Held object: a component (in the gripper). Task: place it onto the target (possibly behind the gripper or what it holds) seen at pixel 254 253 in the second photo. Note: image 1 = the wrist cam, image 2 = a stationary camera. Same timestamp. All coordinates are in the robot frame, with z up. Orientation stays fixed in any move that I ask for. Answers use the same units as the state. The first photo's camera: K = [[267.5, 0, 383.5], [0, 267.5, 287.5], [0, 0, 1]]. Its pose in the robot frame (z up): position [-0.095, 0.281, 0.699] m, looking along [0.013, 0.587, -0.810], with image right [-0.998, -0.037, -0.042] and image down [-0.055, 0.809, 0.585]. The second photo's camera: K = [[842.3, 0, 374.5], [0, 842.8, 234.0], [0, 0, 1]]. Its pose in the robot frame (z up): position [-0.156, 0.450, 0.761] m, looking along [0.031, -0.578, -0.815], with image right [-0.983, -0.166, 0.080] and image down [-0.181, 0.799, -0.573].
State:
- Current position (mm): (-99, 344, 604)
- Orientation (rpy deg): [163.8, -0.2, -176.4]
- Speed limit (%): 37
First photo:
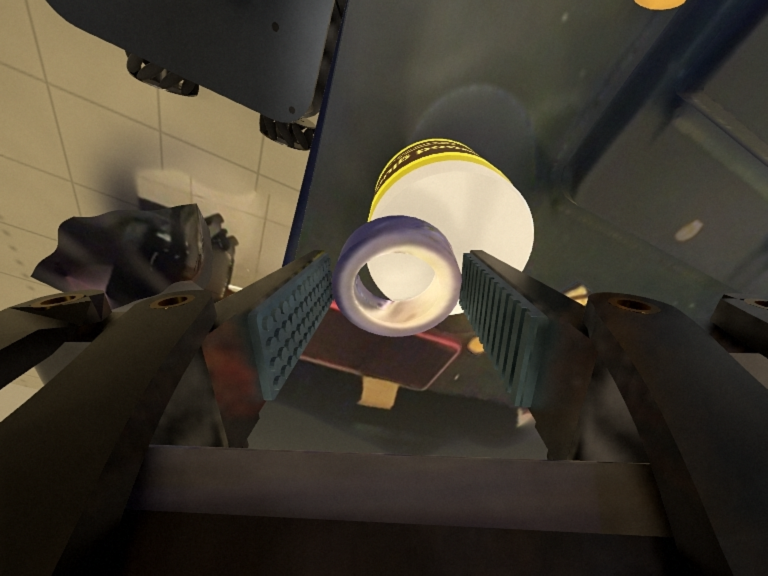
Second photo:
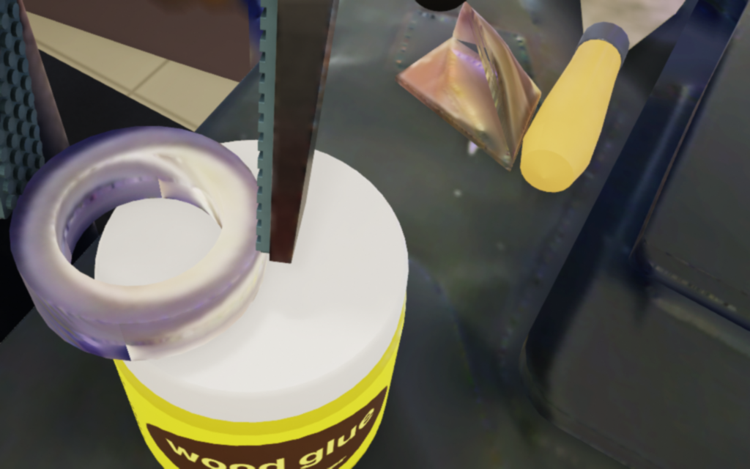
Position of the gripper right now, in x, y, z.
(-99, 344, 604)

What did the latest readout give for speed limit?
37%
